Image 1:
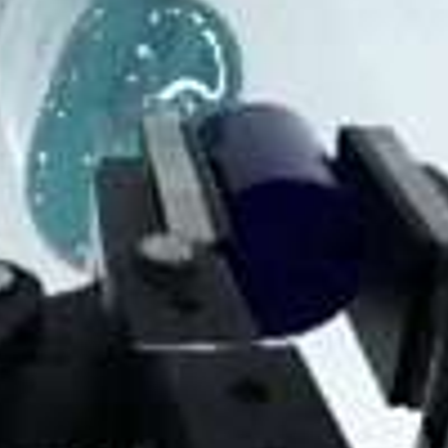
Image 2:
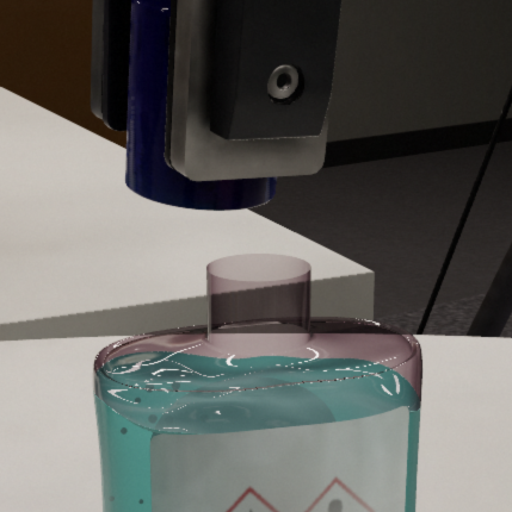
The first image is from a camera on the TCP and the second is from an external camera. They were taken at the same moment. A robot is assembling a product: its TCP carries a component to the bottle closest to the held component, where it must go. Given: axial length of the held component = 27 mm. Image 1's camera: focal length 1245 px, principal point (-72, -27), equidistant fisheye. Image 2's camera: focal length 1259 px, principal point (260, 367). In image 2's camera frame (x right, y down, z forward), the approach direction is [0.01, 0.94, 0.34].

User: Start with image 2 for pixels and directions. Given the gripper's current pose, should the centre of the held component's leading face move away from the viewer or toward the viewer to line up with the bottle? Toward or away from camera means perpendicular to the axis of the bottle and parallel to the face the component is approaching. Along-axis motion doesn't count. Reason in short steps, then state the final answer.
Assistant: Image 2: leading end at (200, 187), bottle at (260, 336)
Image 1: leading end at (250, 173), bottle at (139, 147)
Let g be the gap along the axis, d the offset away from image 2's camera, and s the offset to the right in image 2
s ≈ -8.5 mm
In image 2 it looks 22.0 mm out along the axis: 0.95 g + 0.32 d + 0.01 s = 22.0
In image 1 it looks 10.9 mm out along the axis: 0.4 g + 0.77 d + 0.5 s = 10.9
Solving: g = 20.1 mm, d = 9.2 mm
Final answer: Toward

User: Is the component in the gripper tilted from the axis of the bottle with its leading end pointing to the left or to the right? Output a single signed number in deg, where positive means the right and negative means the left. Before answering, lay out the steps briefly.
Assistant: Leading end at (200, 187)
10 mm back along its center line: (205, 120)
If it were straight, that would be at (198, 119)
The difference has a component of 7.0 px to the right
At about 6.93 px/mm, that's 7.0 / 6.93 = 1.0 mm
Its tail end leans asin(1.0 / 10) = 6° that way, so its leading end points to the left
Final answer: -6

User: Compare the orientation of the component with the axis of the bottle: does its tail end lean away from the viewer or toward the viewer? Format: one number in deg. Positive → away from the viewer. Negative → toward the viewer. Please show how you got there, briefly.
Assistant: If it were straight, the component would be seen about 78° from end-on
It's seen about 73° from end-on
Its tail end leans 78 - 73 = 5° toward the viewer, so its leading end points away from the viewer
Final answer: -5

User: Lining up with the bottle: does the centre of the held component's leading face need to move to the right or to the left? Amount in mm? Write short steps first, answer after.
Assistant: Leading end at (200, 187), bottle at (260, 336)
Gap along the axis ≈ 20.3 mm
Pushed straight on, it lands at (203, 318)
Its miss has a component of 56.8 px to the left
Scale that way ≈ 6.69 px/mm
Offset = 56.8 / 6.69 = 8.5 mm
Final answer: Right, 8.5 mm
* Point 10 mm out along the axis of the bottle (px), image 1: (152, 170)
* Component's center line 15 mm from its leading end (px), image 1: (267, 220)
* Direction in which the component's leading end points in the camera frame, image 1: [0.09, -0.27, 0.96]
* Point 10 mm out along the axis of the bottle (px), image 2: (260, 270)
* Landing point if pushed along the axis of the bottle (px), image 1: (215, 125)

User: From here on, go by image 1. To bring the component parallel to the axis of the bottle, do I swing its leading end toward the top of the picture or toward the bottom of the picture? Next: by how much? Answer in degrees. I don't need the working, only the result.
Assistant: Down, 3°

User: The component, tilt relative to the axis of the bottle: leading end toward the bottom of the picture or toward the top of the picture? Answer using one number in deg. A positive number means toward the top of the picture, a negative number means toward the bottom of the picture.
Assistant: 3
